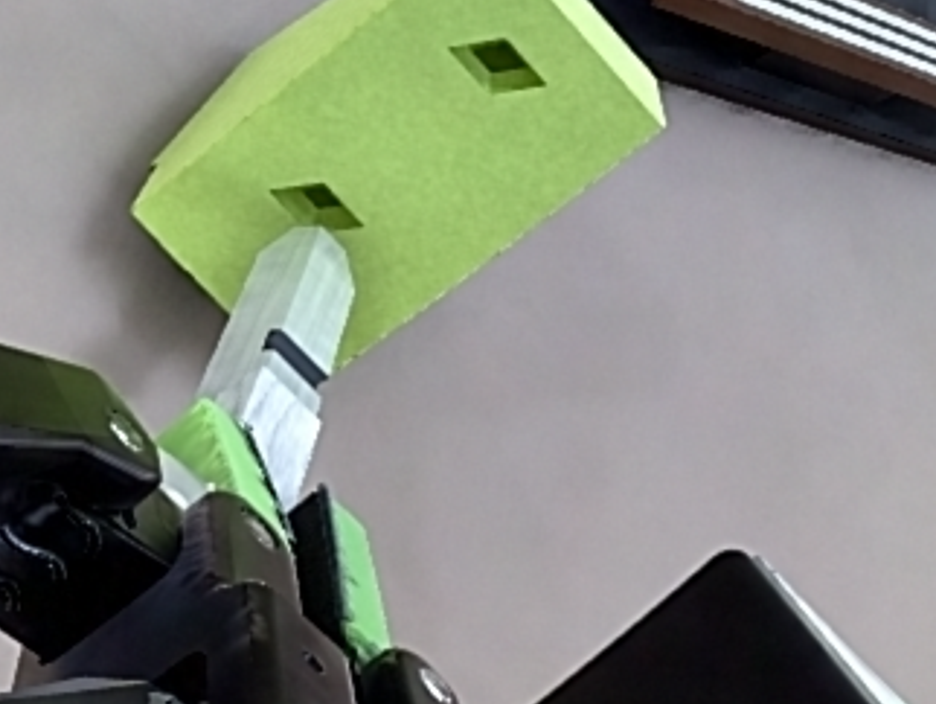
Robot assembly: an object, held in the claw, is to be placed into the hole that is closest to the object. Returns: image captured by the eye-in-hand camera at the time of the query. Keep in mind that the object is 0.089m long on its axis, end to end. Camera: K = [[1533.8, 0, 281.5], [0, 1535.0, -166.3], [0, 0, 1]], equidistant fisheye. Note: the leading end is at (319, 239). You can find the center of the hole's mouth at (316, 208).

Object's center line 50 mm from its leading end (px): (259, 398)
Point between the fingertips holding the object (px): (231, 509)
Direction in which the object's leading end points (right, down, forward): [0.19, -0.22, 0.96]
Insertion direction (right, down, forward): [0.16, -0.18, 0.97]
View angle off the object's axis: 29°
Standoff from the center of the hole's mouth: 5.7 mm
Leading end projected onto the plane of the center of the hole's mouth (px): (323, 225)
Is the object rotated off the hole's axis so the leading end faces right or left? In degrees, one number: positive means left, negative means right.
-1
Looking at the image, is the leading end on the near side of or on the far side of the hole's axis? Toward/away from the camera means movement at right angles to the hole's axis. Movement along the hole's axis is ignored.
Far side
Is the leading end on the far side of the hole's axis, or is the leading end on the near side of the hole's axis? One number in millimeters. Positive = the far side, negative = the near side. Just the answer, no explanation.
2.7
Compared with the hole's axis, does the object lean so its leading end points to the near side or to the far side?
Near side
